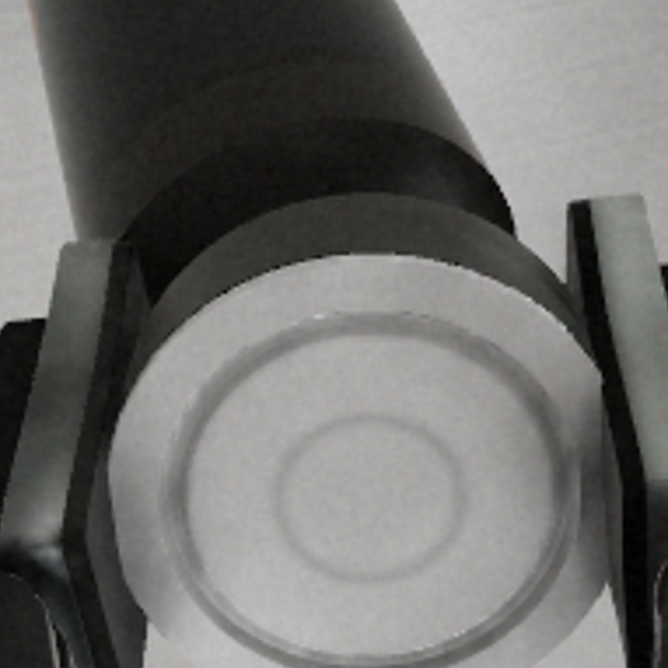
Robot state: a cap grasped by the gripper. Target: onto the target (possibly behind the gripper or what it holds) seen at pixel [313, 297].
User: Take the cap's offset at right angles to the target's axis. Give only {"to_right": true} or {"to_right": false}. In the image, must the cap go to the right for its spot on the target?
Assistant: {"to_right": false}

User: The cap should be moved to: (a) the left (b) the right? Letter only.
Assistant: a

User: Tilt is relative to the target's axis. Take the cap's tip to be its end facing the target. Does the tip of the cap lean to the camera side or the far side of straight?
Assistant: It leans to the far side, by 20°.

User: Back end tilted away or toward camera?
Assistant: toward

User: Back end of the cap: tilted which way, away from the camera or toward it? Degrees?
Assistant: Toward the camera, 20°

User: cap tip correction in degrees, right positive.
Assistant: -9

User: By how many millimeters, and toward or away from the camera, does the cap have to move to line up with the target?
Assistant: 1.5 mm away from the camera.

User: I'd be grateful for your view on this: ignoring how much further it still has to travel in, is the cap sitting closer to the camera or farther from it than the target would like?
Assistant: closer
